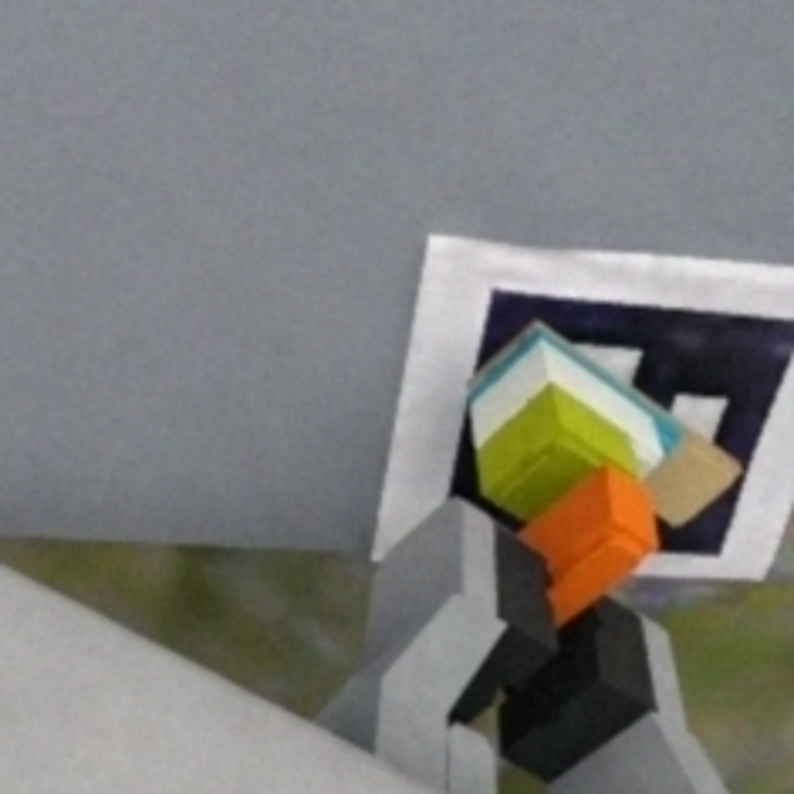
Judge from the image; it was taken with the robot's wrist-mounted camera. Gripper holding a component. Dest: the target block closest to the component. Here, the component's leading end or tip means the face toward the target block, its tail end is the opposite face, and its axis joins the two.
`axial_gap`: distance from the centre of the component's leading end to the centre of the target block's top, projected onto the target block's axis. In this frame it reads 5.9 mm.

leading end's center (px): (543, 543)
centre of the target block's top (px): (564, 496)
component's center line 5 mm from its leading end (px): (545, 573)
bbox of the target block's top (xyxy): [492, 440, 635, 548]
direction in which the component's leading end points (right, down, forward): [-0.02, -0.51, 0.86]
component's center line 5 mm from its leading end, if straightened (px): (549, 572)
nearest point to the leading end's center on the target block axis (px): (570, 527)
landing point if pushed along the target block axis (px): (538, 512)
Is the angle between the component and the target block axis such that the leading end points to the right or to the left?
right
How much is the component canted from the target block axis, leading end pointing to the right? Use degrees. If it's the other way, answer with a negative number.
6
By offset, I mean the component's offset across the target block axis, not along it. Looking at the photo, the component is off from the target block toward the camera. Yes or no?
No
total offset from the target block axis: 4.3 mm
